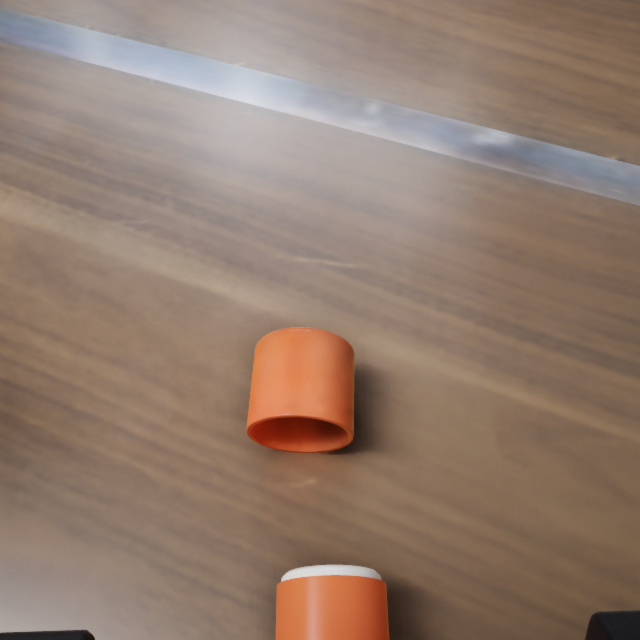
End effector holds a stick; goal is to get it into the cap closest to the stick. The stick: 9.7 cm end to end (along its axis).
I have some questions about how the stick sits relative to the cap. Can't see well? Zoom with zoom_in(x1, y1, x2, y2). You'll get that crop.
zoom_in(170, 300, 510, 640)
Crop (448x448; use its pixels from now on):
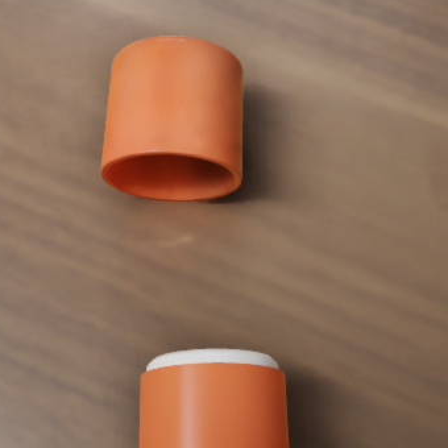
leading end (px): [212, 361]
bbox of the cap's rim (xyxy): [106, 154, 235, 200]
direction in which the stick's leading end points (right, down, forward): [-0.01, -0.85, 0.52]
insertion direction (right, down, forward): [0.04, -0.86, 0.50]
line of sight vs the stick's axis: 79 degrees
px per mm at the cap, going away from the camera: 1.8
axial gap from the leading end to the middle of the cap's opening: 33 mm
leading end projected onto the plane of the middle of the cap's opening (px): [218, 179]
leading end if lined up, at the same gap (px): [160, 359]

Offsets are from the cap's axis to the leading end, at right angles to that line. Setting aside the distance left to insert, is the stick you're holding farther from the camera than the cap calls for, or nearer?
Nearer

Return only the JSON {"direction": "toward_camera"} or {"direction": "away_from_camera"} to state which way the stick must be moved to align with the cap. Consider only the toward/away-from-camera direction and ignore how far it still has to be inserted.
{"direction": "away_from_camera"}

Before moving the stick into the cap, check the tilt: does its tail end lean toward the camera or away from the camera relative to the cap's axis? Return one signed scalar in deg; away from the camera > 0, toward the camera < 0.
-2

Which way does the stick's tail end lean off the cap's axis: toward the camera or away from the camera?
toward

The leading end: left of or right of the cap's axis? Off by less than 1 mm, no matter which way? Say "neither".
right

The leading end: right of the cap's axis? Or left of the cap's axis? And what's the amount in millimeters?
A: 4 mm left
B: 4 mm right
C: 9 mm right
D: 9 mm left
C
